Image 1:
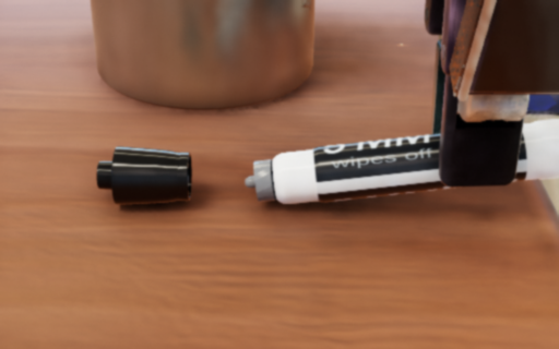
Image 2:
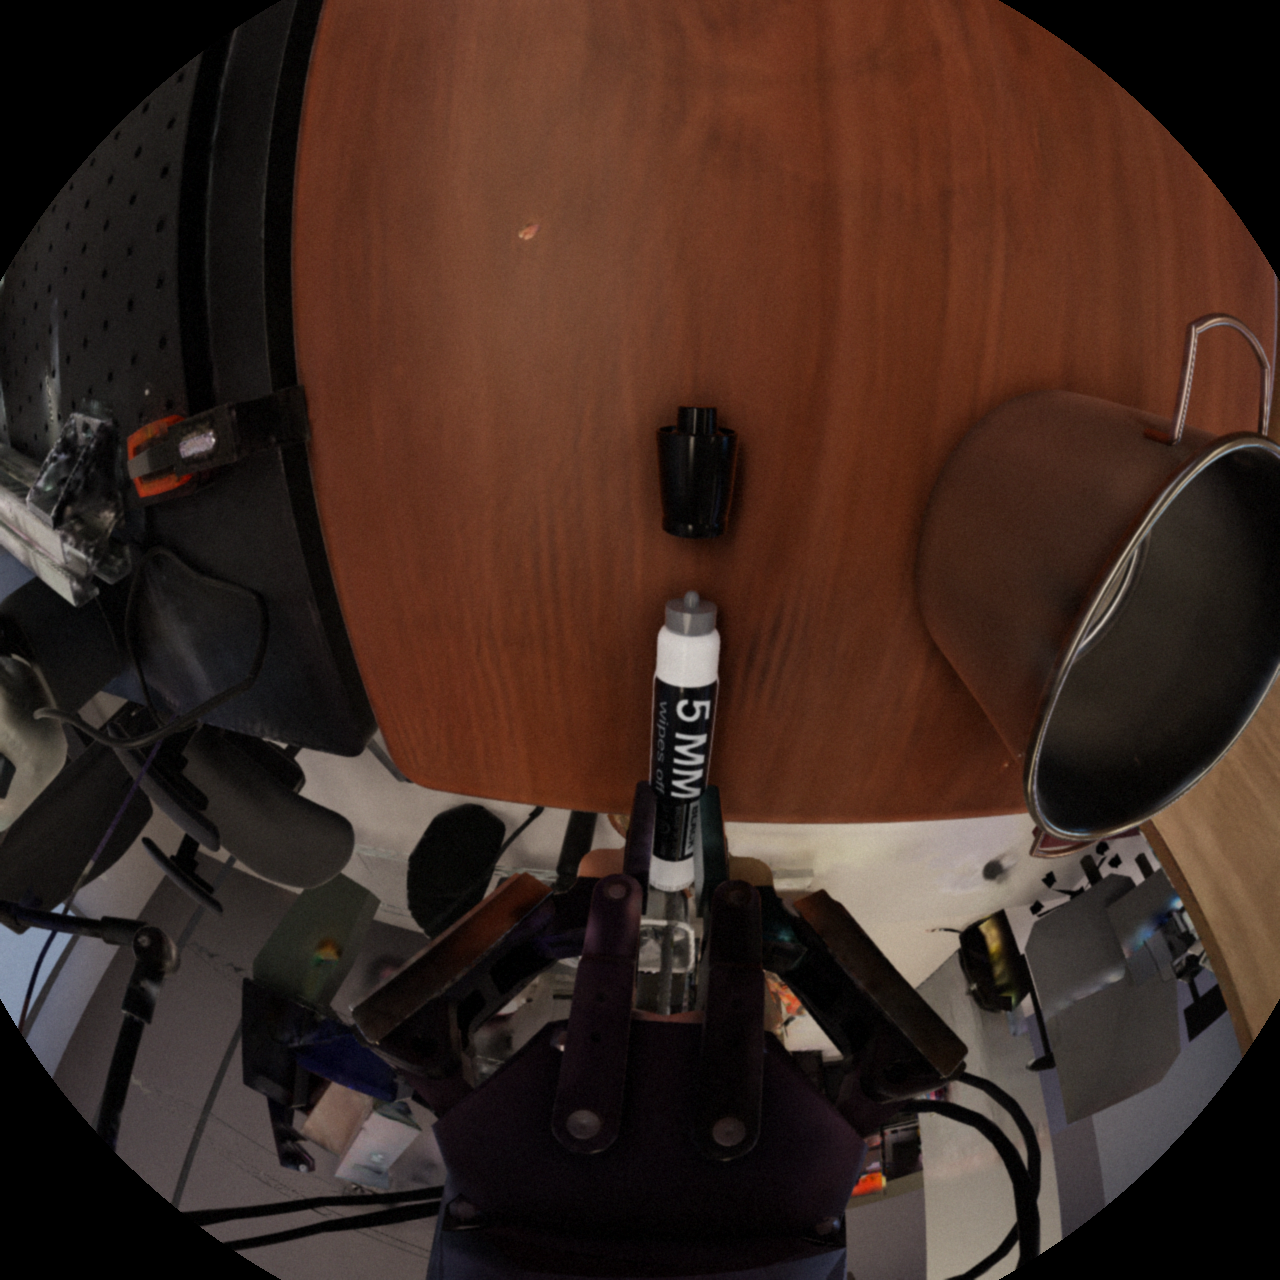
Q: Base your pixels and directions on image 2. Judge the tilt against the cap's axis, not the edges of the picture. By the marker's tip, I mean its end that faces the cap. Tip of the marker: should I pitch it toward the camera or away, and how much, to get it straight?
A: Toward, 9°
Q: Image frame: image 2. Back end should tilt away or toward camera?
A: away
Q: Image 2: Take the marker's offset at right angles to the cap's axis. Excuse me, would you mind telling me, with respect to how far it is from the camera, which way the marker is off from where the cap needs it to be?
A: Too far from the camera
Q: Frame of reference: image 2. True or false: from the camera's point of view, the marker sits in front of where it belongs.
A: False
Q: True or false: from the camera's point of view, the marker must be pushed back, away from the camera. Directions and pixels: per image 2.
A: False
